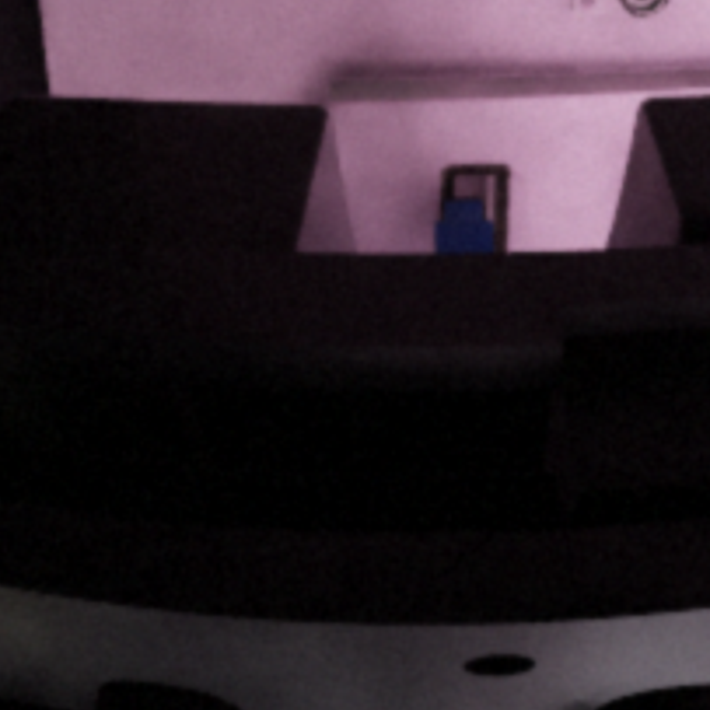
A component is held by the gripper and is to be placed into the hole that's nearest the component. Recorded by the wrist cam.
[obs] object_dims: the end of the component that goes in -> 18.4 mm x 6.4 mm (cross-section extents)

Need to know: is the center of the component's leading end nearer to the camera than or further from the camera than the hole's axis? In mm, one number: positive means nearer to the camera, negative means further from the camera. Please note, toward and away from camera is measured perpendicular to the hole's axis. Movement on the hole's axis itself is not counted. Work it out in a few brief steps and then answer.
Leading end at (464, 242), hole at (474, 223)
Gap along the axis ≈ 2.4 mm
Pushed straight in, it lands at (463, 235)
Its miss has a component of 10.0 px further from the camera
Scale that way ≈ 4.76 px/mm
Offset = 10.0 / 4.76 = 2.1 mm
So: -2.1
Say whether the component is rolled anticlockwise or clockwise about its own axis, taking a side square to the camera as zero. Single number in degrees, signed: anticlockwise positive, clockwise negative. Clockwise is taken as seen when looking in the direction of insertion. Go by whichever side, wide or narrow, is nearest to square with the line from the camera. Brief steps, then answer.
Across its leading end, its midline runs from (446, 243) to (483, 241)
Square to the camera, that would run from (446, 242) to (483, 241)
So it's rolled about 1° anticlockwise
So: 1
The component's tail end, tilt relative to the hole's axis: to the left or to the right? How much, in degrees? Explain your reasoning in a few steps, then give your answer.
Leading end at (464, 242)
10 mm back along its center line: (465, 273)
If it were straight, that would be at (470, 272)
The difference has a component of 5.1 px to the left
At about 6.02 px/mm, that's 5.1 / 6.02 = 0.8 mm
Its tail end leans asin(0.8 / 10) = 5° that way, so its leading end points to the right
So: 5 degrees left
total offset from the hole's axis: 3.1 mm
